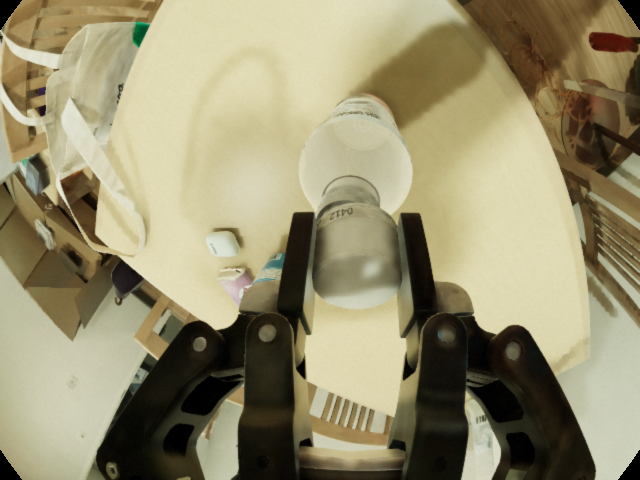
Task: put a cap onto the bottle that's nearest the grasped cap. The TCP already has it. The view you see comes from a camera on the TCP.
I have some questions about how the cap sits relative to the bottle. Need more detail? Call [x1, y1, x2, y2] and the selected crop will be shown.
[280, 170, 430, 320]
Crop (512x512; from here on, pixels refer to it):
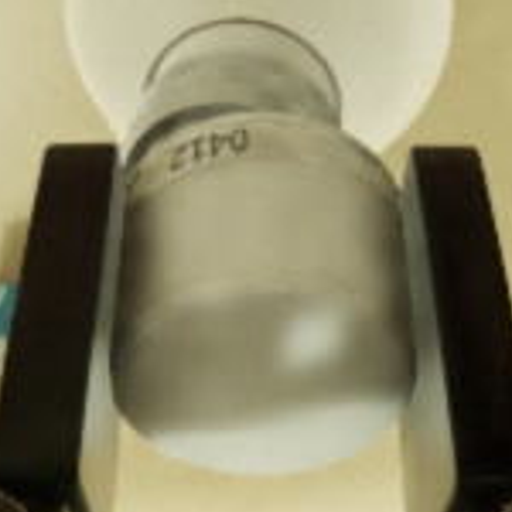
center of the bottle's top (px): [227, 199]
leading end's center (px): [260, 229]
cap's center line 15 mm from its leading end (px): [262, 329]
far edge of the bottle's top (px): [217, 283]
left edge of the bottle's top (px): [119, 184]
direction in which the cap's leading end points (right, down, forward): [0.09, -0.68, 0.73]
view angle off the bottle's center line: 35°
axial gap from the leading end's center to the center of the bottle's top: 3.4 mm
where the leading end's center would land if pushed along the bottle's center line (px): [262, 211]
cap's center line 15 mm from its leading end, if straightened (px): [250, 318]
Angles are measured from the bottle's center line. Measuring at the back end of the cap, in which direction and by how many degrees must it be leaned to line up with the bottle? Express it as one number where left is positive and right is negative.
+5°
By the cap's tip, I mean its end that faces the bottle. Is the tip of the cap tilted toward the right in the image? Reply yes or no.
no
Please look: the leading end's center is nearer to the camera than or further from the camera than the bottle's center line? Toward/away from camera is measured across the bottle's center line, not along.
further
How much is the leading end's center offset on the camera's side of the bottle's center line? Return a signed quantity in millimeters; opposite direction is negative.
-1.1
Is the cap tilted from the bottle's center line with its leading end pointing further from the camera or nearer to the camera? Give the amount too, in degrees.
5° nearer
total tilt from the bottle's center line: 7°
